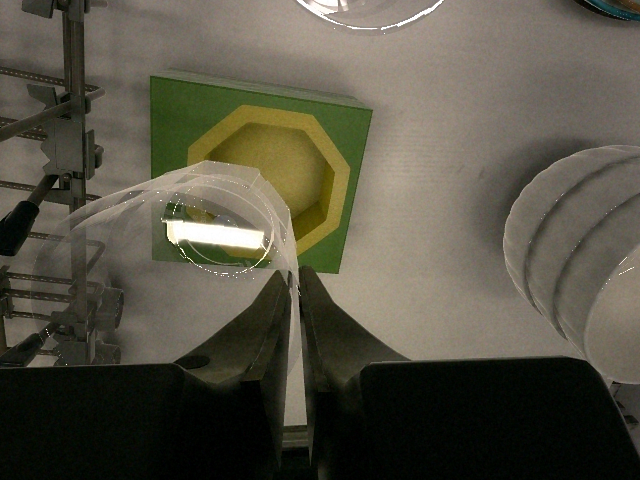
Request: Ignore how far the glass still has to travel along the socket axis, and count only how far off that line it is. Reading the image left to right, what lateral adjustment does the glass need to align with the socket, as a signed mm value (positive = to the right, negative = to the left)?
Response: +21 mm

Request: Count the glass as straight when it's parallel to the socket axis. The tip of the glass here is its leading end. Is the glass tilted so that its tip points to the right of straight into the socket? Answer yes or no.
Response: yes

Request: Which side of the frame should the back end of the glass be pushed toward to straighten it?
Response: Right

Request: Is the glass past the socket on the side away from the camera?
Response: Yes

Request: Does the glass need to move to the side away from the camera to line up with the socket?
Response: No

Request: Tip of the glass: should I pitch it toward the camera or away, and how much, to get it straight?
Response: Toward, 4°

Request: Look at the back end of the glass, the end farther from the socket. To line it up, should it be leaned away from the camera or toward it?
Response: Away
